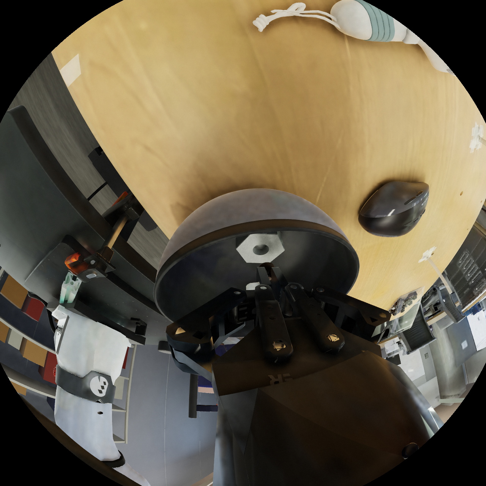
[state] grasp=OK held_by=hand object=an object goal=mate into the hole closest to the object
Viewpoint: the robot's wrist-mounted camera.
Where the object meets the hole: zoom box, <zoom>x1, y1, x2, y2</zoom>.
<zoom>200, 200, 300, 300</zoom>
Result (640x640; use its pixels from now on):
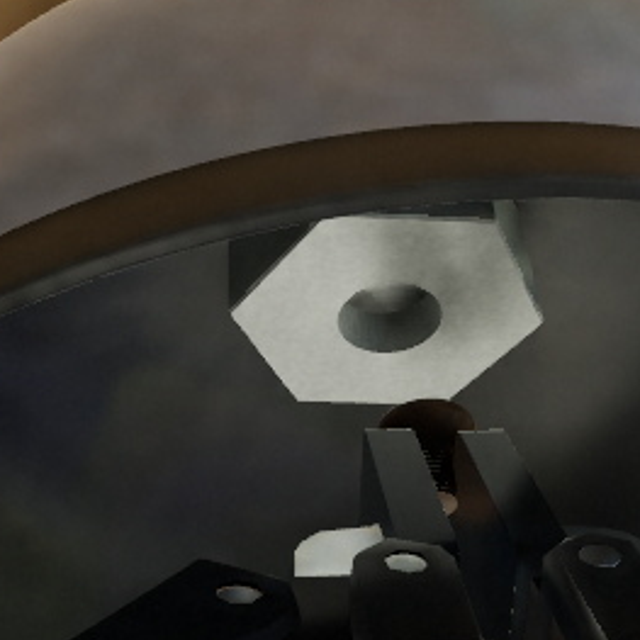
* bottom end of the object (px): (424, 430)
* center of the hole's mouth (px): (389, 319)
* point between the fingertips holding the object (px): (431, 494)
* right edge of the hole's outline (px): (442, 312)
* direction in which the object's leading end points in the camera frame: [-0.02, -0.67, 0.74]
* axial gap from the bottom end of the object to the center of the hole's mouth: 15 mm
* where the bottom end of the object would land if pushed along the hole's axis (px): (414, 351)
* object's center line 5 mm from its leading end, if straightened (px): (427, 458)
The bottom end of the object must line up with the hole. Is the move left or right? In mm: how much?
left, 3 mm
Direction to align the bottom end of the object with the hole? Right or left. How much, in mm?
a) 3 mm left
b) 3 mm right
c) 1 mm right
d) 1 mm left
a
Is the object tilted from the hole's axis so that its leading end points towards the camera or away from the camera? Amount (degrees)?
away, 4°
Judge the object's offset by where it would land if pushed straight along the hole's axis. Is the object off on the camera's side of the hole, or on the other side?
the other side
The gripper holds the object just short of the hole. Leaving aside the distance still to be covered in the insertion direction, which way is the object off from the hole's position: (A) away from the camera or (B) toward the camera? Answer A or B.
A
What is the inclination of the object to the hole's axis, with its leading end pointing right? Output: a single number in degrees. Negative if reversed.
-1
